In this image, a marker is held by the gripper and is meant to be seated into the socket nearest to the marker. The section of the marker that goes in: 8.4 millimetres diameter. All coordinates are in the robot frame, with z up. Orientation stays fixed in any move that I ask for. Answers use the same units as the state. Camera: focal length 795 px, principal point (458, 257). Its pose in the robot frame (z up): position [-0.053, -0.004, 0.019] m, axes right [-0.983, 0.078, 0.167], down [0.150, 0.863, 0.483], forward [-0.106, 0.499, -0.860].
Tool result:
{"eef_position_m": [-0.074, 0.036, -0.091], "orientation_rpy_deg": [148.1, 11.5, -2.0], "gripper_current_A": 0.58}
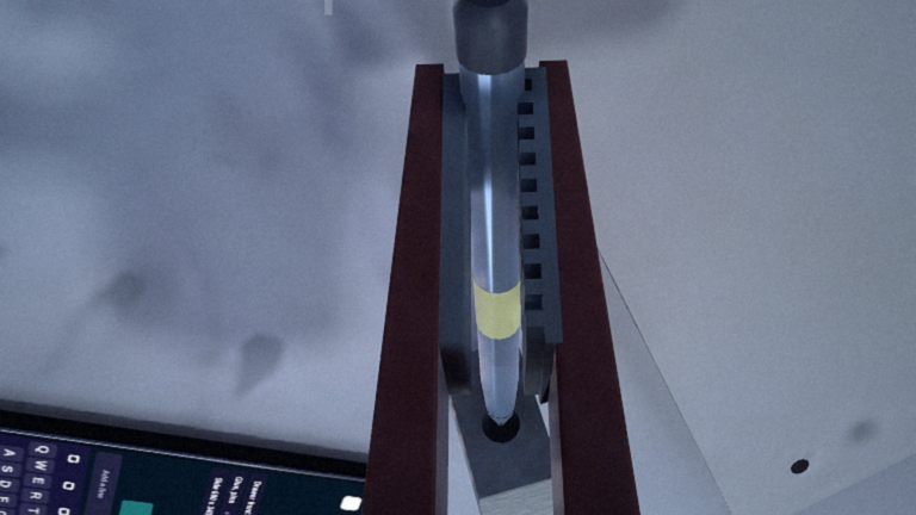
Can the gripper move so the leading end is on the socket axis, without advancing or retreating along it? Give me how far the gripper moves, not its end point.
[0.000, 0.000, 0.000]
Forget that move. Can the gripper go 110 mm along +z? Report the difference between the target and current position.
[0.000, 0.000, 0.110]
